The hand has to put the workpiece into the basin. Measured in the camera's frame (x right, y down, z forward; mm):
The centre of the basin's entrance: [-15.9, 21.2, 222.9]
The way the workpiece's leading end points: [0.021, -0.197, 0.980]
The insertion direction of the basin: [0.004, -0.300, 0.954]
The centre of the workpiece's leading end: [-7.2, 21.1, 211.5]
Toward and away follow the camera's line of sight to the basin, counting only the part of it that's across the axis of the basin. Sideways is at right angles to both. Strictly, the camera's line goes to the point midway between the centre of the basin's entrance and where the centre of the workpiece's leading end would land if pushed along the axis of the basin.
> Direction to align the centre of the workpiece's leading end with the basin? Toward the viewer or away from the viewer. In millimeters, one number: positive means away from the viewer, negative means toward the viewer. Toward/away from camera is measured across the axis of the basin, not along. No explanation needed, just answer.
4.6
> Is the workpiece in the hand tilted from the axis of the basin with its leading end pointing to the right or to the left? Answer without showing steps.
right
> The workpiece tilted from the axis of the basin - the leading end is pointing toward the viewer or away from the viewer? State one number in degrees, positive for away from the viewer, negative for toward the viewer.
6
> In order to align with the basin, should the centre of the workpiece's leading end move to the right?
no
